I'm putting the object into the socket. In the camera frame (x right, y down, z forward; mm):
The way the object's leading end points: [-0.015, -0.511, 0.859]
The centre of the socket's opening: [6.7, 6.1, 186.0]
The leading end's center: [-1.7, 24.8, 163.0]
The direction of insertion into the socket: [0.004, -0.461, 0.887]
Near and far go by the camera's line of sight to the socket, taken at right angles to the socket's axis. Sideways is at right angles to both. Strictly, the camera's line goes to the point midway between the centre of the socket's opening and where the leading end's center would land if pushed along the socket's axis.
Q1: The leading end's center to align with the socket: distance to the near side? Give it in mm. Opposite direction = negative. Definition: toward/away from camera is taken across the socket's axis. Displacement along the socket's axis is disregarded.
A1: 6

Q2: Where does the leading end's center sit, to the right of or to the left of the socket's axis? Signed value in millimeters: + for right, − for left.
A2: -8

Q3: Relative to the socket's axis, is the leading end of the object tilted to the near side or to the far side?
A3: Near side

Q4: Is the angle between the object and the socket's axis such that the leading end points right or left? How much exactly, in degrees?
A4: Left, 1°
